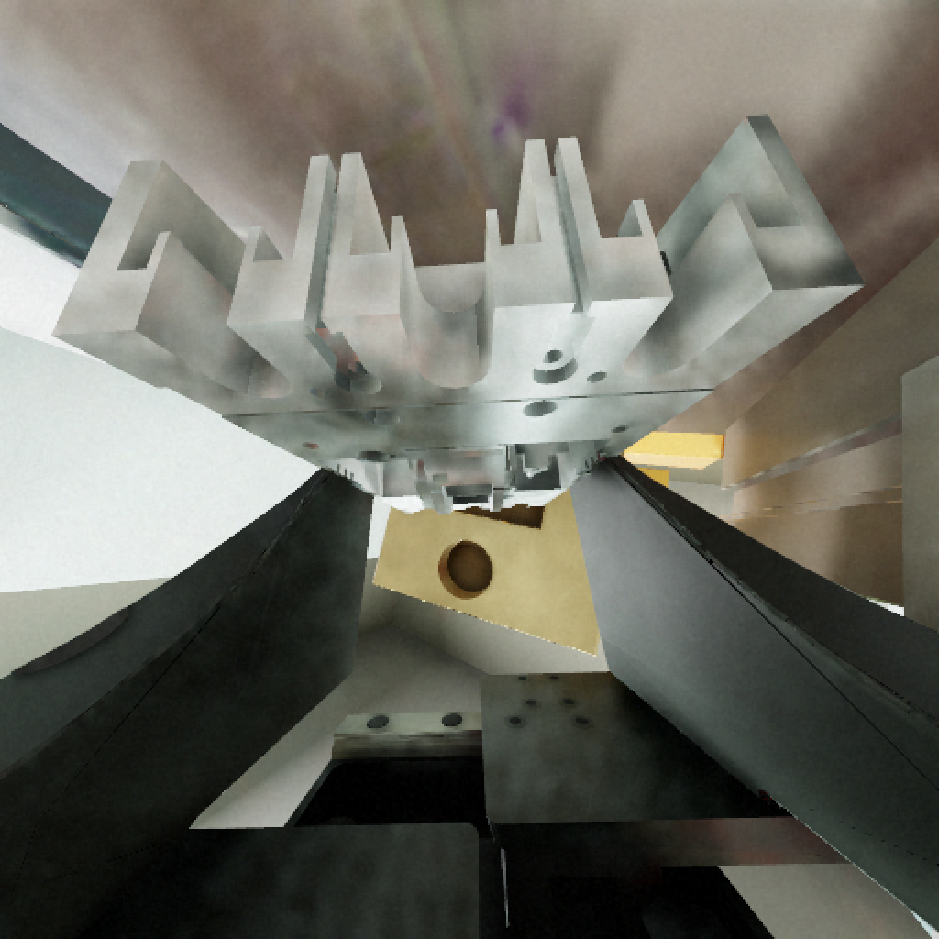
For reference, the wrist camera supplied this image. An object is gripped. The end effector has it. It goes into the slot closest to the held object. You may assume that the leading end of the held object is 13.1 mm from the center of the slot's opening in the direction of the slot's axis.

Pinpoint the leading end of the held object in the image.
[472, 481]

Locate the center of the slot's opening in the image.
[480, 489]

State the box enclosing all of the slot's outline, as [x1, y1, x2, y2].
[418, 453, 550, 530]

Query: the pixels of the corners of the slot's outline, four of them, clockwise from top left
[429, 453], [550, 472], [540, 530], [418, 503]

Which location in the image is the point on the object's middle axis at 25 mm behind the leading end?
[470, 469]

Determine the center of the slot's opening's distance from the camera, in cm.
16.6 cm

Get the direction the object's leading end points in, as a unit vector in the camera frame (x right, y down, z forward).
[0.03, 0.28, 0.96]

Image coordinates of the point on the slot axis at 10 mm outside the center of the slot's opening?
[477, 487]

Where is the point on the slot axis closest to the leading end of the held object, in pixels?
[475, 486]

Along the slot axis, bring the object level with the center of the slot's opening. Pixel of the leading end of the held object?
[477, 484]

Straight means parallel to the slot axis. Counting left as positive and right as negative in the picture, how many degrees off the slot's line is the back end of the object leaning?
-12.6°

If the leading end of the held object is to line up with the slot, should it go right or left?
Right

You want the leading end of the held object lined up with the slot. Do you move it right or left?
Right

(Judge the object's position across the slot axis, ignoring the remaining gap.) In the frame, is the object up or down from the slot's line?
It's up from the line in the frame.

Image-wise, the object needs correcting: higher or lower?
Lower

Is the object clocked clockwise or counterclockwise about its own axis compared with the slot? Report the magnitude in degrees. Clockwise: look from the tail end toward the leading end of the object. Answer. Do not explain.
15.2° counterclockwise

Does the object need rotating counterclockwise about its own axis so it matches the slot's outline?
No

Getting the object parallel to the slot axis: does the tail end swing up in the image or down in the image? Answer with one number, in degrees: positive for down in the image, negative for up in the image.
5.3
